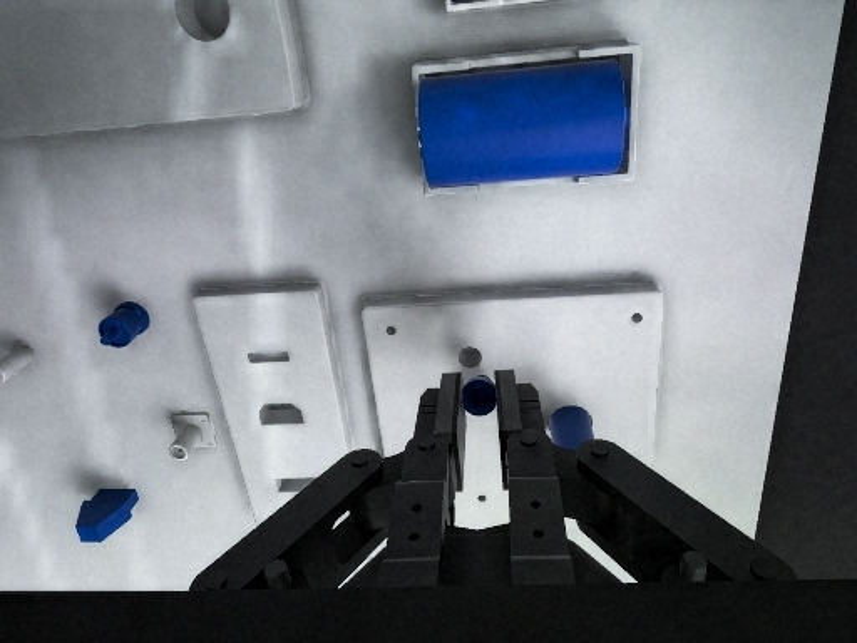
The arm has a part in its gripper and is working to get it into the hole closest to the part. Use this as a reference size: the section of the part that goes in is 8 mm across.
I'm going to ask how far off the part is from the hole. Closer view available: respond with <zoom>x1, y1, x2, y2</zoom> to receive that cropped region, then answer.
<zoom>400, 340, 570, 510</zoom>
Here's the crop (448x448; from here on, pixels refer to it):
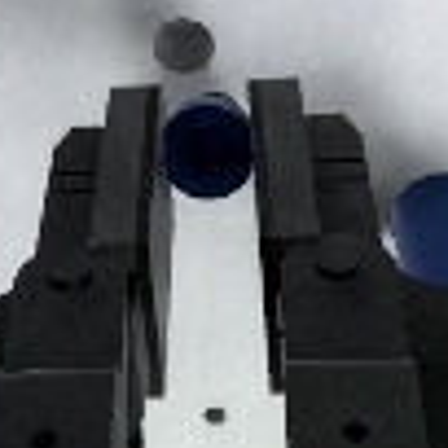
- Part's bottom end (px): (215, 119)
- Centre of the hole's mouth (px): (182, 46)
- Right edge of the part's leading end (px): (243, 120)
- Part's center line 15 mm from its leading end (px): (211, 135)
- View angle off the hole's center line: 30°
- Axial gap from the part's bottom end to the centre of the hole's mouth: 6 mm
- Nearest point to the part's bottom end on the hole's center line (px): (181, 66)
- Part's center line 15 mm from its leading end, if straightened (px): (213, 177)
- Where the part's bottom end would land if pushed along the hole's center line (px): (215, 98)

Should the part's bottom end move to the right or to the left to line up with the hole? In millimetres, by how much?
Left, 5 mm

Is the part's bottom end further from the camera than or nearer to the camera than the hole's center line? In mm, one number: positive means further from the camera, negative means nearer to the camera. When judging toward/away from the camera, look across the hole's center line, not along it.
9

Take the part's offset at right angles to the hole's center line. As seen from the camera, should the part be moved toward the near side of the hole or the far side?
near

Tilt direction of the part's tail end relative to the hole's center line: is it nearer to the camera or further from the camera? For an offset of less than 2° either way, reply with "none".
Nearer
